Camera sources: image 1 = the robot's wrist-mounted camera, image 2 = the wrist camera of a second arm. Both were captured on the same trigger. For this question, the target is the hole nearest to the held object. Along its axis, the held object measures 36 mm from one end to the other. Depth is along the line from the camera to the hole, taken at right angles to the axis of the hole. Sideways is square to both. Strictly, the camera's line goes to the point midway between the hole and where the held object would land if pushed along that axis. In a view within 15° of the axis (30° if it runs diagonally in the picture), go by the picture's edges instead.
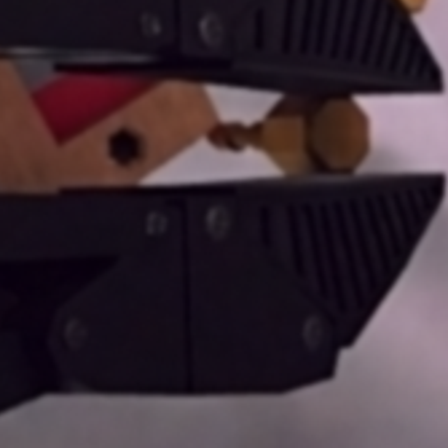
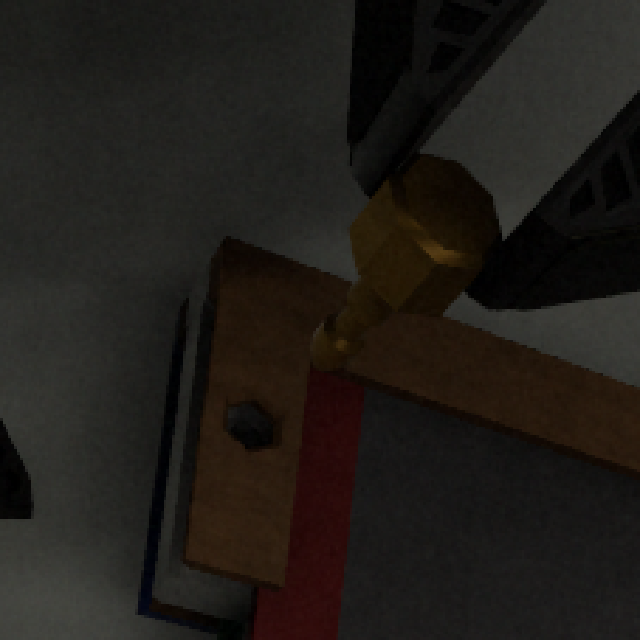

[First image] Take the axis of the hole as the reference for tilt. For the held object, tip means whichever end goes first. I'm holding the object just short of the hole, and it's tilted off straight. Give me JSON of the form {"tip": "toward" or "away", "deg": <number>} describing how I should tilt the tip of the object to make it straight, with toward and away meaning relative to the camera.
{"tip": "toward", "deg": 8}
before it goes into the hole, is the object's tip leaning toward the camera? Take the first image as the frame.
no
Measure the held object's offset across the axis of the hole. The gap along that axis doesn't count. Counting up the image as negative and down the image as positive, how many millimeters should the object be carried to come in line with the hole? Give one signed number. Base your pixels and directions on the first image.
+2.0 mm
